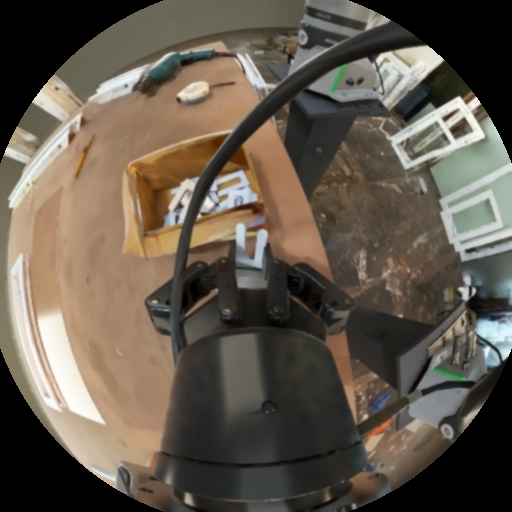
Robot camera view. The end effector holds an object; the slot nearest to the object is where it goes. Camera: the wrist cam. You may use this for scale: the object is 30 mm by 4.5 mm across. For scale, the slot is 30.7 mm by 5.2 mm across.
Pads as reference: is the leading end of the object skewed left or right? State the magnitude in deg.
0°
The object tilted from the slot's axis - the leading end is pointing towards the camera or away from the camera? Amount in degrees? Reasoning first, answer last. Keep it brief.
If it were straight, the object would be seen about 59° from end-on
It's seen about 41° from end-on
Its back end leans 59 - 41 = 18° towards the camera, so its leading end points away from the camera
Answer: Away, 18°
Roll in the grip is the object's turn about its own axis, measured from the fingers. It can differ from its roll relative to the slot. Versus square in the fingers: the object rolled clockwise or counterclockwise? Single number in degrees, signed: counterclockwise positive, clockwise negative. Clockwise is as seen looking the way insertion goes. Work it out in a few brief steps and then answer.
Across its leading end, its midline runs from (236, 259) to (262, 267)
Square in the fingers, that would run from (235, 263) to (263, 263)
So it's rolled about 21° clockwise
Answer: -21
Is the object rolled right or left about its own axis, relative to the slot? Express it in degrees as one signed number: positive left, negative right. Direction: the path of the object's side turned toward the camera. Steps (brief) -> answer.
Across its leading end, its midline runs from (236, 259) to (262, 267)
Matched to the slot, that would run from (235, 261) to (263, 265)
So it's rolled about 13° left
Answer: 13
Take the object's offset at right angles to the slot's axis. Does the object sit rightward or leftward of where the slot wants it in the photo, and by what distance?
Rightward, 3.9 mm
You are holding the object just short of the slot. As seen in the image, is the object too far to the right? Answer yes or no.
Yes
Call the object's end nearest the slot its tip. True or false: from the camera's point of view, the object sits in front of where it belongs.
True
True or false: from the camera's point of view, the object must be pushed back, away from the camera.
True
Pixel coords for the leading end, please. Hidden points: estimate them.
(249, 263)
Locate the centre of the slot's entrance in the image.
(245, 268)
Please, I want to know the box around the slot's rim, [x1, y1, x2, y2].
[232, 265, 259, 271]
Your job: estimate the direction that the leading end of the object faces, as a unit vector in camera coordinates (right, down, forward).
[-0.07, 0.68, 0.73]
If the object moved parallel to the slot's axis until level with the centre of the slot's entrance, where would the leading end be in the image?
(248, 271)
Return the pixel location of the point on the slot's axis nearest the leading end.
(246, 260)
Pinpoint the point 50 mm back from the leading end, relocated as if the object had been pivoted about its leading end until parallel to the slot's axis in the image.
(252, 219)
